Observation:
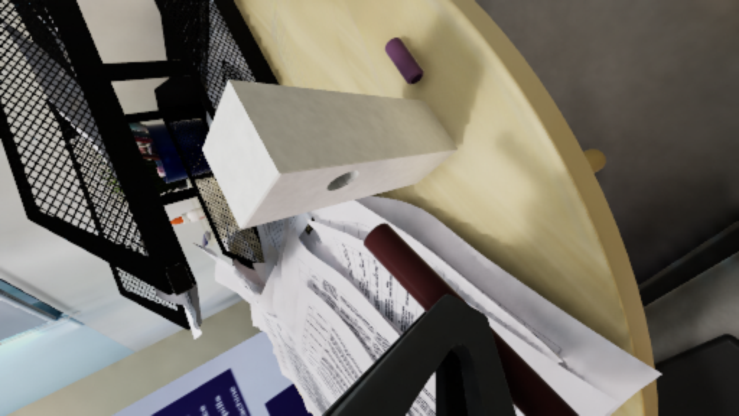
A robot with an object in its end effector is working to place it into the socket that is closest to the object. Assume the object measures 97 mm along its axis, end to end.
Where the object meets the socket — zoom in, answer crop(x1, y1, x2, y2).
crop(270, 120, 510, 360)
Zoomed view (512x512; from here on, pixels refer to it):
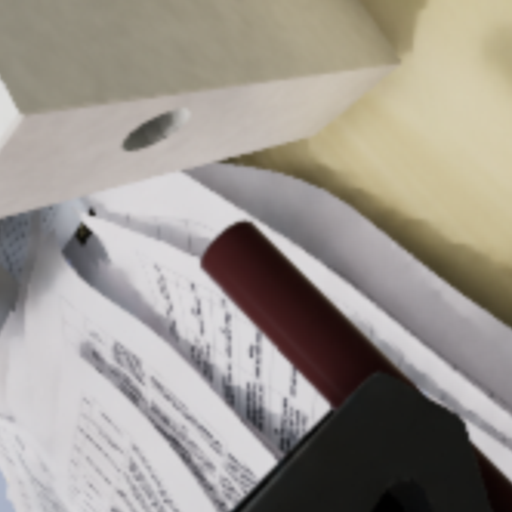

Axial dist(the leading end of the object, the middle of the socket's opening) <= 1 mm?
no

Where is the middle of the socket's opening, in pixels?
(156, 130)

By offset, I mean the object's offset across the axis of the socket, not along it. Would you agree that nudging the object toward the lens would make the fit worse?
Yes

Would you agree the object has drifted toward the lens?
Yes

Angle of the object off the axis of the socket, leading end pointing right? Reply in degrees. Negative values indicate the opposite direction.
-13

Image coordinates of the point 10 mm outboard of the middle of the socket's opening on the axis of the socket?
(183, 176)

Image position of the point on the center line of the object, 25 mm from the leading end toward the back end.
(330, 351)

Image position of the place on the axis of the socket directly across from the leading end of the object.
(223, 243)

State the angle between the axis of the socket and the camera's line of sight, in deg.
71°

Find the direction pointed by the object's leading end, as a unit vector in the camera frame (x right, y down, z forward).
[-0.68, -0.68, 0.27]

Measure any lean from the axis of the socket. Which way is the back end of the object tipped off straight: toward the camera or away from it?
The back end is tipped toward the camera.

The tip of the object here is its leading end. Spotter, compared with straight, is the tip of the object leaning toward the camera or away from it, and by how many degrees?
Away from the camera, 5°

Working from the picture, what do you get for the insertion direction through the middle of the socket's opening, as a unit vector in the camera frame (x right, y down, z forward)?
[-0.50, -0.84, 0.21]

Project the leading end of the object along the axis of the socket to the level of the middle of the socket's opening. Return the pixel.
(150, 119)

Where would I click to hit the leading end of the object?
(220, 238)
